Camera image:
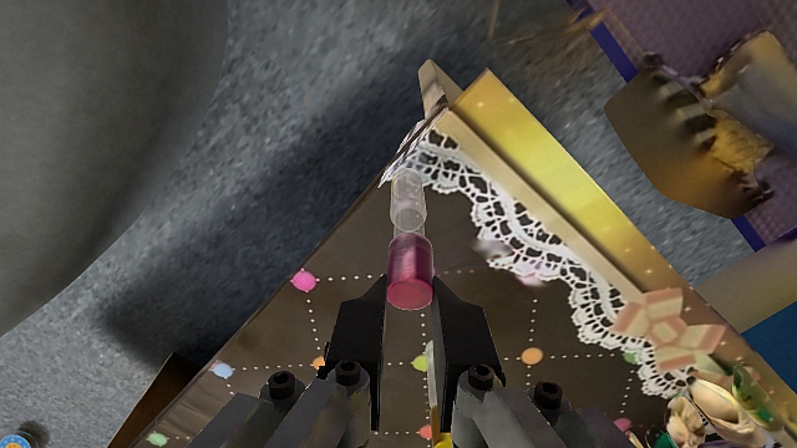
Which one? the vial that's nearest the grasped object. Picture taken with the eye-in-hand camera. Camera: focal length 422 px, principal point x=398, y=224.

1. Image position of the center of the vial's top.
x=409, y=244
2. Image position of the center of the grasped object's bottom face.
x=410, y=248
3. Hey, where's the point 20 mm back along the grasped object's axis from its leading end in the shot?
x=409, y=288
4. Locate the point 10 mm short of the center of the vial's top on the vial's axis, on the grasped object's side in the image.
x=409, y=257
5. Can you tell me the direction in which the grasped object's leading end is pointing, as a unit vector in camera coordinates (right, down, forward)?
[0.04, -0.66, 0.75]
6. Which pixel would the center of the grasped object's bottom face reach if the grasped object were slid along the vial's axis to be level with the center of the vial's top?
x=410, y=244
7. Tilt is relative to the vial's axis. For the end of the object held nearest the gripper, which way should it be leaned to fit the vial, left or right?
right
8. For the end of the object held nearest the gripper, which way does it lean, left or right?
left
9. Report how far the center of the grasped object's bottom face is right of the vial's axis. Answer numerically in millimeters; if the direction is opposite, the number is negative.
0
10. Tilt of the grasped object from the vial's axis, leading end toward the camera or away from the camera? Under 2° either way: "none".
toward
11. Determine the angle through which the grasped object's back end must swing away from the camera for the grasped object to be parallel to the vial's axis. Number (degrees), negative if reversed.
-15
